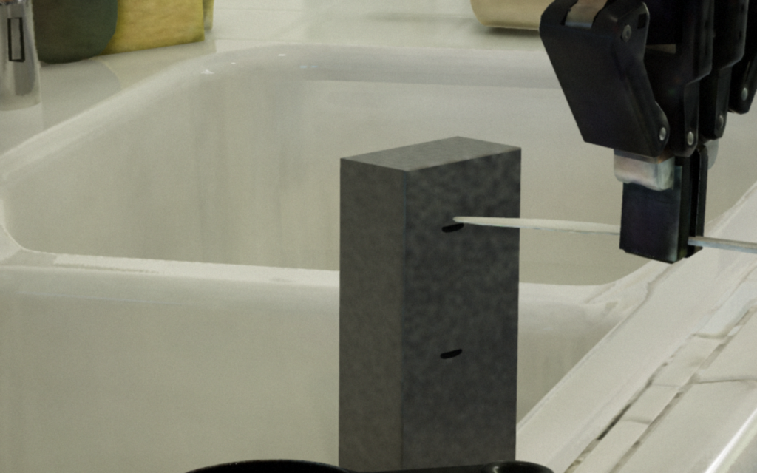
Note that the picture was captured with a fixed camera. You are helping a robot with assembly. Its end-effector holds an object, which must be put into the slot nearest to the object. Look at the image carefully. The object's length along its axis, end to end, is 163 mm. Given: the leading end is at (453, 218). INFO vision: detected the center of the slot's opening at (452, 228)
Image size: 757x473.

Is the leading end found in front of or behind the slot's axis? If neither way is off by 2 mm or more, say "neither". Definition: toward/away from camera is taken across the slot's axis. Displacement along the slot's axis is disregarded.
in front

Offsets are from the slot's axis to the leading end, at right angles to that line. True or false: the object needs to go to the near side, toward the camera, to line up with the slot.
False

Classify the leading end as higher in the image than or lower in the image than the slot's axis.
higher

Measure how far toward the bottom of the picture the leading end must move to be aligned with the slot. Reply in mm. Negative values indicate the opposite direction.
3

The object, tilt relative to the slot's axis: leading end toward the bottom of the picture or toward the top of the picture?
down

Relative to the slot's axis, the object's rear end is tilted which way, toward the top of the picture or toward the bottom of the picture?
up

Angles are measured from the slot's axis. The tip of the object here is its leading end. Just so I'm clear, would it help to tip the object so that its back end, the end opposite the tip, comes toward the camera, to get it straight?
Yes

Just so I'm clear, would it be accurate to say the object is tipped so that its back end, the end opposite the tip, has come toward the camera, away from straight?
No
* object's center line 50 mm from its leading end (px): (580, 233)
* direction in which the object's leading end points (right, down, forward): [-0.84, -0.11, 0.53]
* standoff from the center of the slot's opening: 3 mm
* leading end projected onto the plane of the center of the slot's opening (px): (447, 217)
